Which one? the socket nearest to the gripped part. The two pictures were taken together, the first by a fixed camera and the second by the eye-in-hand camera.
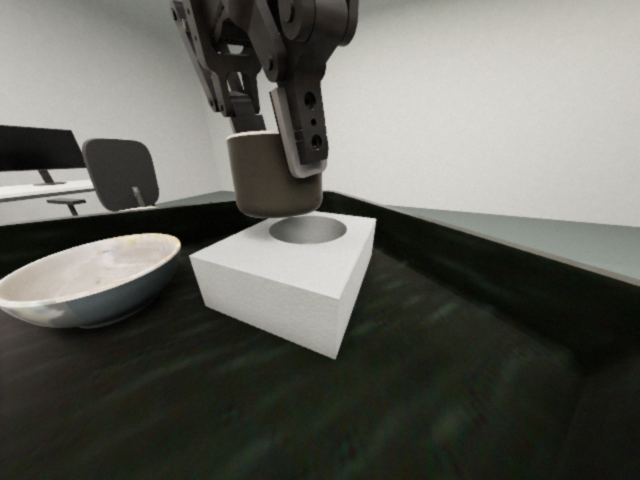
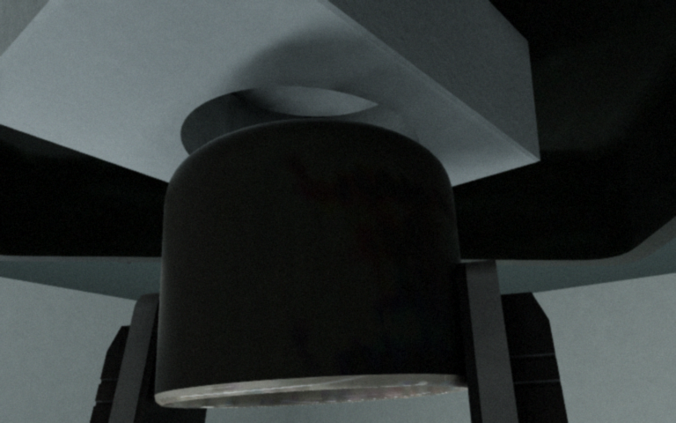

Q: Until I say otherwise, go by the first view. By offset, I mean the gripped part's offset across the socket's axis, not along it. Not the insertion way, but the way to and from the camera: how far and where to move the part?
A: 2 mm farther from the camera
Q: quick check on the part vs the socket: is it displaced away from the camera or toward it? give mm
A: toward the camera, 2 mm
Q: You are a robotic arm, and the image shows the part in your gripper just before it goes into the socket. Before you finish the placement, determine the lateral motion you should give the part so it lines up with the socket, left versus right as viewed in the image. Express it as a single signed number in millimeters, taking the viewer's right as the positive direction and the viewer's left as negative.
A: +18 mm
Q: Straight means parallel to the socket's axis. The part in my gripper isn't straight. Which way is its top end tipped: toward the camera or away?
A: Away from the camera.
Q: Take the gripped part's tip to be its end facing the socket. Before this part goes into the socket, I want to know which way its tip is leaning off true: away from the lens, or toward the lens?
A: Toward the lens
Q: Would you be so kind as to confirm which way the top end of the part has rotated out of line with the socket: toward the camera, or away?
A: Away
